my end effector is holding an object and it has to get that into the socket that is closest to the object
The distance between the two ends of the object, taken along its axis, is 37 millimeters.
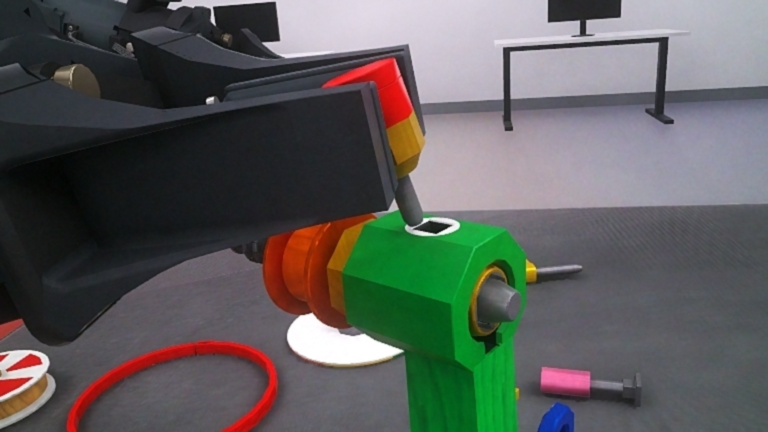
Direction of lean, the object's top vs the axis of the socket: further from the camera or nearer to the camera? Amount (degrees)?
Nearer, 3 deg
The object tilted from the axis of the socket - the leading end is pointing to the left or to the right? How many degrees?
Right, 17 deg
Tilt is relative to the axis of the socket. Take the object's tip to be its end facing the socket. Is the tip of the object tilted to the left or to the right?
The tip is tilted to the right.
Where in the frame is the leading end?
(416,223)
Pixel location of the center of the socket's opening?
(432,226)
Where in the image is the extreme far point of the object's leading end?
(416,220)
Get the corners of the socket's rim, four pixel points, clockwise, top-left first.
(412,228), (429,220), (452,224), (435,233)
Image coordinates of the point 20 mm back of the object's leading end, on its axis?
(385,145)
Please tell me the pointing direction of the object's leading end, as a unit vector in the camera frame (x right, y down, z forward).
[0.36, 0.88, 0.32]
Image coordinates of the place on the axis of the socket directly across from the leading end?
(432,220)
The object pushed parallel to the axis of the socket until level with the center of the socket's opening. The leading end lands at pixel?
(416,230)
